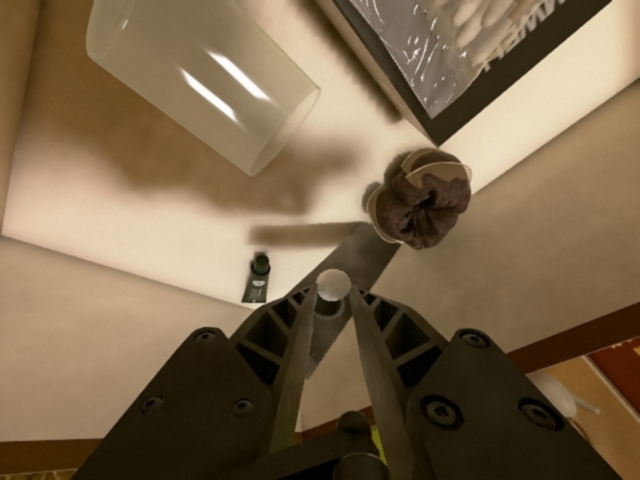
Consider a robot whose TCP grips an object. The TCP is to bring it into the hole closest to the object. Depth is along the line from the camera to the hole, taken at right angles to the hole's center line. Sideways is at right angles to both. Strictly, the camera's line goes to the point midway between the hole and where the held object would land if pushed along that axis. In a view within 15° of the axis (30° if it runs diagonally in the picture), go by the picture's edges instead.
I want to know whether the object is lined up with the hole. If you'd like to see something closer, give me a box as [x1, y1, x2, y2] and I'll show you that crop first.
[270, 240, 380, 350]
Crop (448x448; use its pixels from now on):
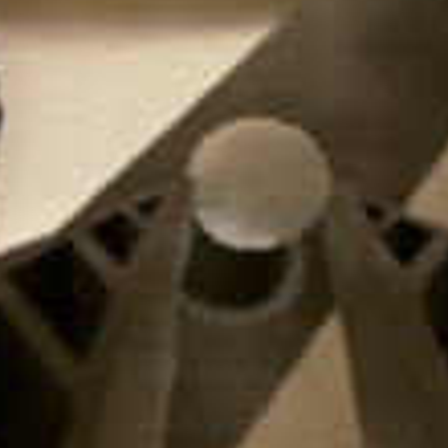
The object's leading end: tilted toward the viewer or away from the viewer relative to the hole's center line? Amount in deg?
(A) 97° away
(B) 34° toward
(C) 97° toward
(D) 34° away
D
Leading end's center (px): (248, 183)
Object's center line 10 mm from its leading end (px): (268, 181)
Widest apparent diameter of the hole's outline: 145 px
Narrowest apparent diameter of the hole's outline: 116 px
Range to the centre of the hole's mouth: 13.4 cm
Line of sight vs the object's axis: 13°
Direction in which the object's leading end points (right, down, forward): [-0.18, 0.20, 0.96]
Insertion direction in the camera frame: [-0.27, 0.71, 0.65]
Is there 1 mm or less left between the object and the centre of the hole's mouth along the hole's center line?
No
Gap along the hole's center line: 12.6 mm
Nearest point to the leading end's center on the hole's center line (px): (250, 187)
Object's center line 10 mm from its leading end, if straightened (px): (274, 131)
